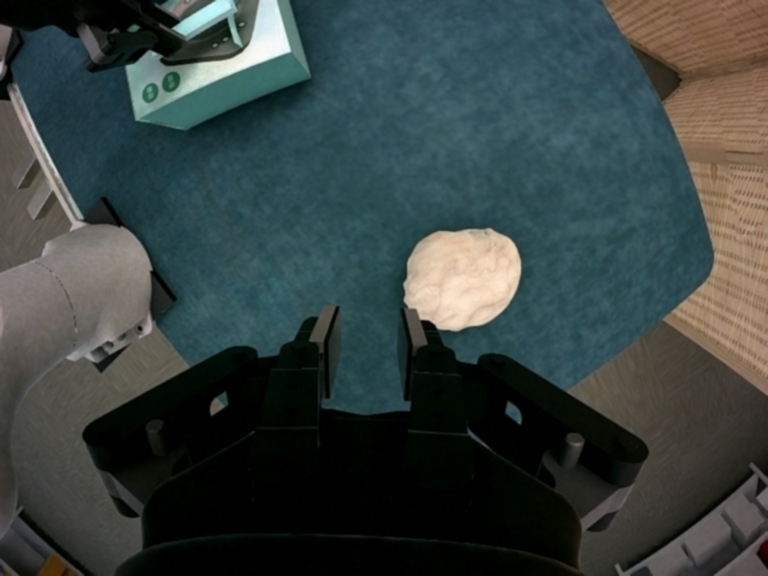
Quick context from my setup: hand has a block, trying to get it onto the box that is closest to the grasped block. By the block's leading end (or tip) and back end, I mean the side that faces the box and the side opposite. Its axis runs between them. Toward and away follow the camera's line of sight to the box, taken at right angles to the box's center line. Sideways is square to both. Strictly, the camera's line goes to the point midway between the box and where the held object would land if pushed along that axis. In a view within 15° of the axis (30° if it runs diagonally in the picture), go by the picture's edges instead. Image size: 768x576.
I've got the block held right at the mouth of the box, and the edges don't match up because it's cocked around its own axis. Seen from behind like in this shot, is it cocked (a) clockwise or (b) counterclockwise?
b
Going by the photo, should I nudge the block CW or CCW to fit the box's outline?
Nudge it 9° CW.
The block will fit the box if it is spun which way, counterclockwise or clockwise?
clockwise
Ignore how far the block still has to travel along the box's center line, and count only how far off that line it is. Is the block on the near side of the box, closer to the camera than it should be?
Yes
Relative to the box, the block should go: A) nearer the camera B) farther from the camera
B
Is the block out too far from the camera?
No
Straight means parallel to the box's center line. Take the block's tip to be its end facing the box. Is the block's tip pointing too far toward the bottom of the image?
Yes
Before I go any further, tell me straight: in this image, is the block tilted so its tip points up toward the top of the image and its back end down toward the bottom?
No
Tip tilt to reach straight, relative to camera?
11° away from the camera.
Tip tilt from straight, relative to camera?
11° toward the camera.
